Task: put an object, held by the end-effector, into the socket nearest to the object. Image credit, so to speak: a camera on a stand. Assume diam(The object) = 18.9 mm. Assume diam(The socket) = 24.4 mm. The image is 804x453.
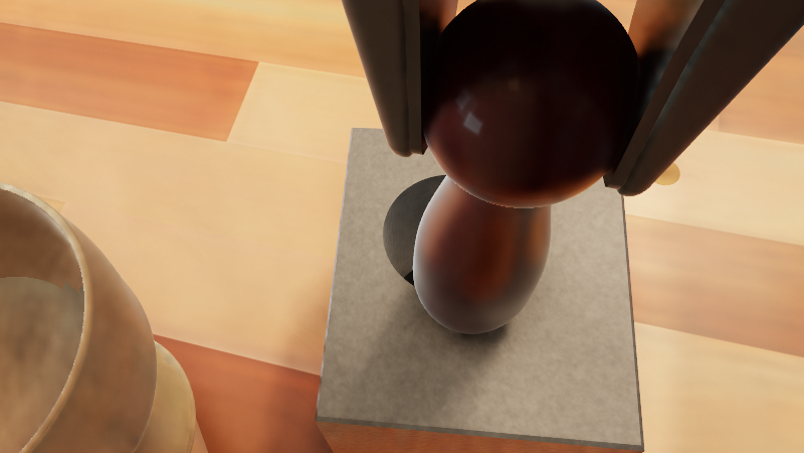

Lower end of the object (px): (468, 284)
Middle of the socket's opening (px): (451, 232)
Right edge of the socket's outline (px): (520, 240)
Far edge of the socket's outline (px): (457, 175)
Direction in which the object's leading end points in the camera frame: [0.10, 0.32, 0.94]
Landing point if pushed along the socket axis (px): (468, 288)
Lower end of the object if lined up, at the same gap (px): (451, 228)
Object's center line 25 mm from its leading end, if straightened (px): (479, 214)
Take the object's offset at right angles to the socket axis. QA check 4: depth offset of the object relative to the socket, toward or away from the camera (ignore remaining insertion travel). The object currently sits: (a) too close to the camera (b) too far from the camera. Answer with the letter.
a
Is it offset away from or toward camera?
Toward
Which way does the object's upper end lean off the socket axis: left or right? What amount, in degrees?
2° right
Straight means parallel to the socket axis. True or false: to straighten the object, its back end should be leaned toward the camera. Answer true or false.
false
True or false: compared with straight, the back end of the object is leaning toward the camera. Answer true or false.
true
